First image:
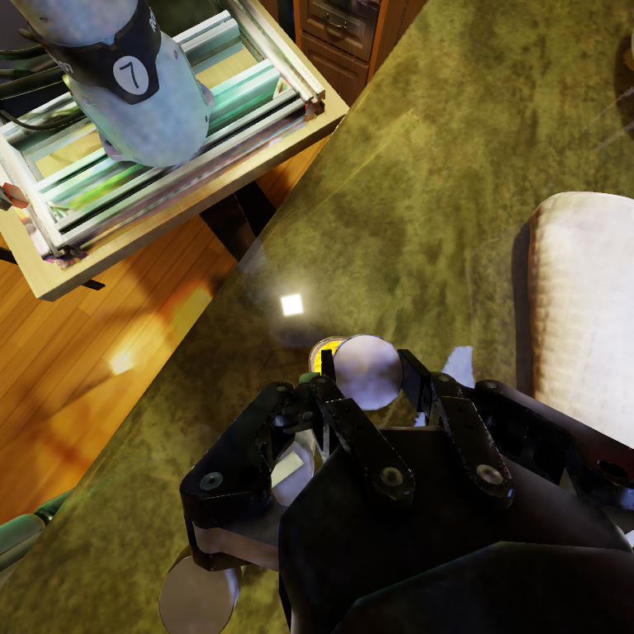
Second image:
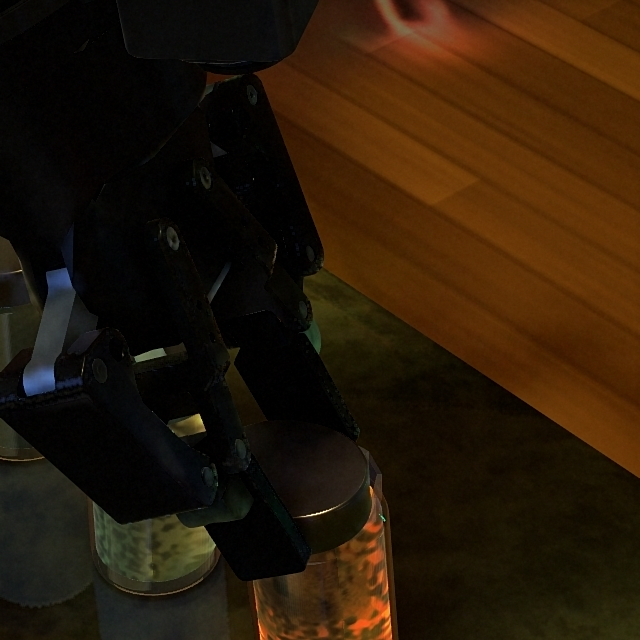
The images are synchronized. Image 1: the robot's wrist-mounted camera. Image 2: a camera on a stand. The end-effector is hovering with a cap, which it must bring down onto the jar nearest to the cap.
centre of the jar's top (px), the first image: [340, 366]
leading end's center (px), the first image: [363, 369]
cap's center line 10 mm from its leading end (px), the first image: [365, 370]
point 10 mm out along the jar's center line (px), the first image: [341, 366]
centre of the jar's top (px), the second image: [311, 478]
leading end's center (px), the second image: [288, 503]
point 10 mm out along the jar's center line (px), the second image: [310, 451]
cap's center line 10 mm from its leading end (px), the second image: [288, 475]
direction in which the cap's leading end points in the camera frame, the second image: [-0.01, 0.82, 0.57]
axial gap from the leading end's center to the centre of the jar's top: 3 mm
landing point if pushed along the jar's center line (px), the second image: [288, 511]
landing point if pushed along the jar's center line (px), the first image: [362, 369]
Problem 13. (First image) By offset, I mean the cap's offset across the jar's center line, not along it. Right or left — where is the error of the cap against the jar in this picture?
Right
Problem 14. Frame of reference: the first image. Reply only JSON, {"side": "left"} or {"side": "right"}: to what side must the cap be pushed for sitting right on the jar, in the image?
{"side": "left"}
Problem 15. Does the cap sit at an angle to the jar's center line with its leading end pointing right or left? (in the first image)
right
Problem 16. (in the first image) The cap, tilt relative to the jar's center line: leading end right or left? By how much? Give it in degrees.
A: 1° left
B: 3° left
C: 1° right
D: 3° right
D
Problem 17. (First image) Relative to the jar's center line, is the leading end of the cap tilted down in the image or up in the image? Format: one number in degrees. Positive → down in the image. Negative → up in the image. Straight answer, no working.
0
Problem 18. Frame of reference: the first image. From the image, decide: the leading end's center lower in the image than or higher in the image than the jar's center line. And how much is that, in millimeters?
lower, 2 mm
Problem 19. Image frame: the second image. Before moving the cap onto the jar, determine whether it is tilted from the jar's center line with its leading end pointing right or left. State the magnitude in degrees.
left, 1°
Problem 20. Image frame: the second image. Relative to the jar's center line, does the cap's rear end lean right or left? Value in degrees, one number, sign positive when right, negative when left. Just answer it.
1
